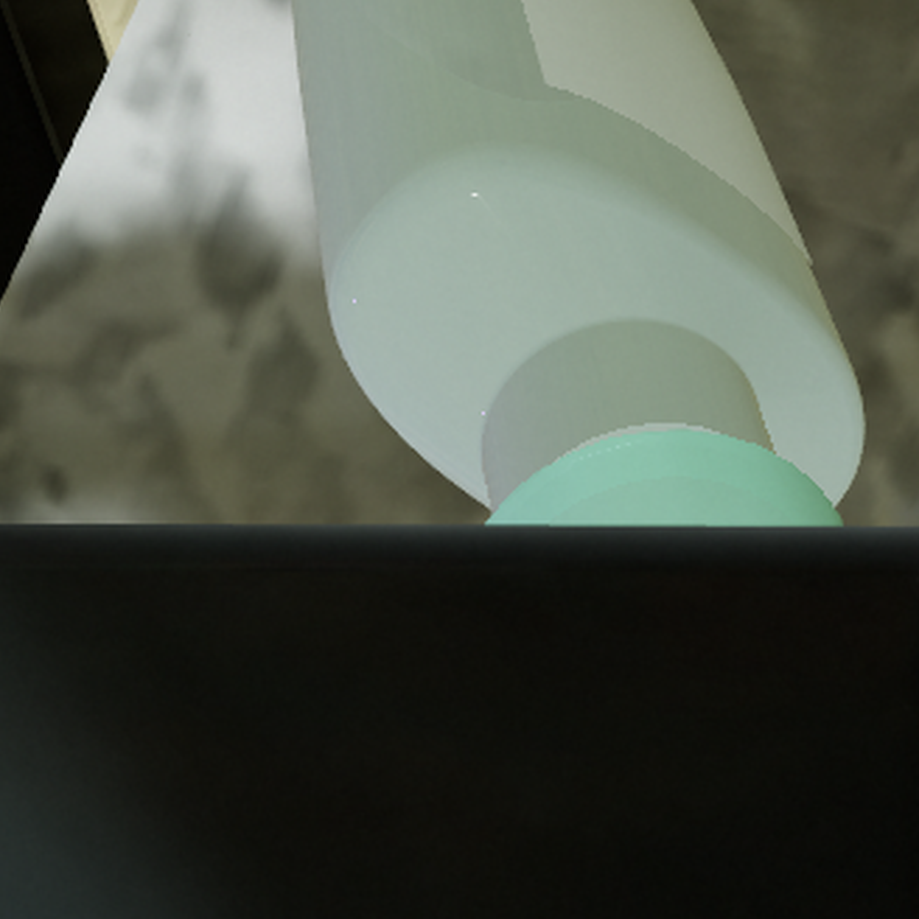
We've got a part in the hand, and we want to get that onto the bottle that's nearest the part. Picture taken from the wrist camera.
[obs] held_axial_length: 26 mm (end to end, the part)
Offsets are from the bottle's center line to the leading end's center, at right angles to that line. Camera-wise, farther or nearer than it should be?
Nearer
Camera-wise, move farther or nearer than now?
Farther
